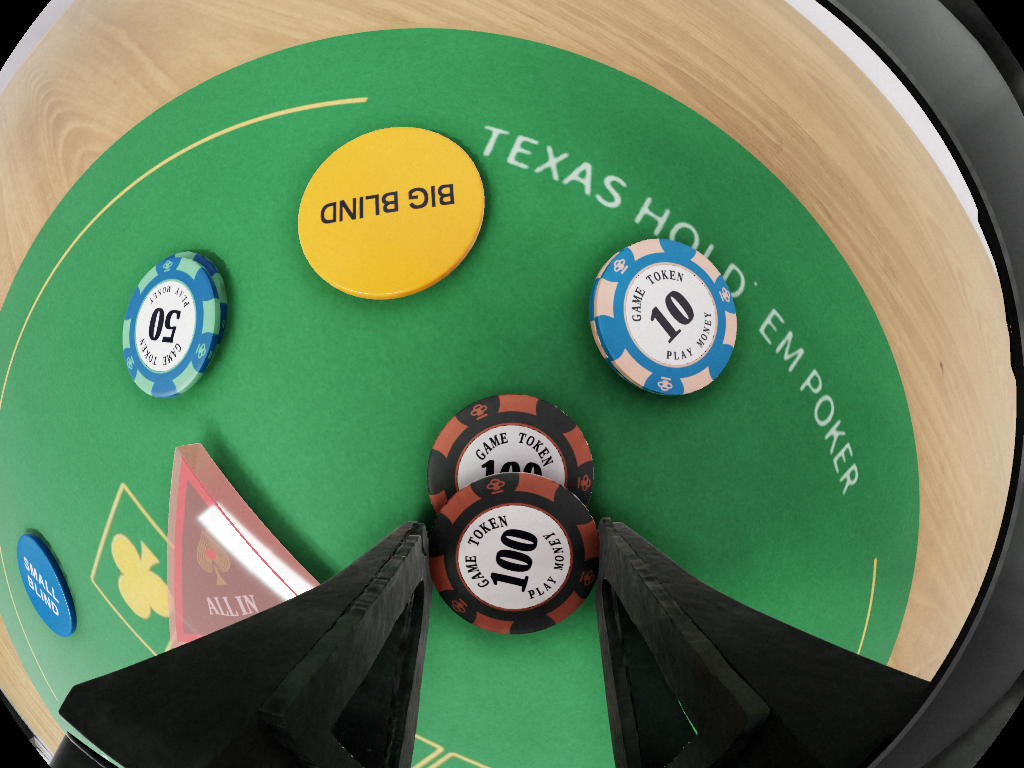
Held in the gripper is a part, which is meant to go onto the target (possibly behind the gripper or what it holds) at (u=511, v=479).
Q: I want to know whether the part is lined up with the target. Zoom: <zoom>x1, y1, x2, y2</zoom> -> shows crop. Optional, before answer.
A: <zoom>320, 338, 750, 768</zoom>
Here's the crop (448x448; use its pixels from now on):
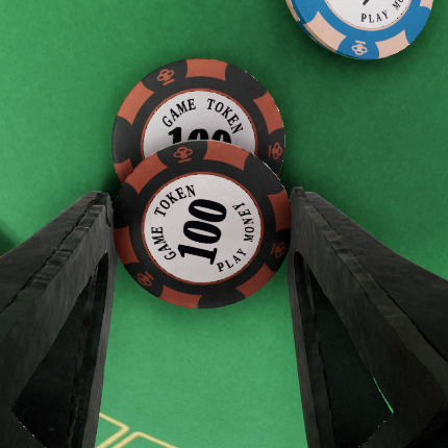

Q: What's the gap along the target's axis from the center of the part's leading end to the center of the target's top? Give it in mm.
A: Can't tell exactly from nearly end-on: probably 0 to 9 mm. A look from the side would settle it.
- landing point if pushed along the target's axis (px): (201, 220)
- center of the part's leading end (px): (202, 226)

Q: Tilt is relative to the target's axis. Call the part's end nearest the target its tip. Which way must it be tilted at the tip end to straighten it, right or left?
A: left

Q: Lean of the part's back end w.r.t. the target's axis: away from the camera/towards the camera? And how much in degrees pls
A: towards, 6 deg

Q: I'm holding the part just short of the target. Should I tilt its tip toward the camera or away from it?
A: Toward the camera.
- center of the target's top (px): (199, 147)

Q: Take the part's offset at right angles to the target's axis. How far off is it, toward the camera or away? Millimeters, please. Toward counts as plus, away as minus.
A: -17.1 mm

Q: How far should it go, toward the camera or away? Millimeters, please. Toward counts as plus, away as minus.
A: +17.1 mm
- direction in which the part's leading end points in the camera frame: [0.00, 0.11, 0.99]
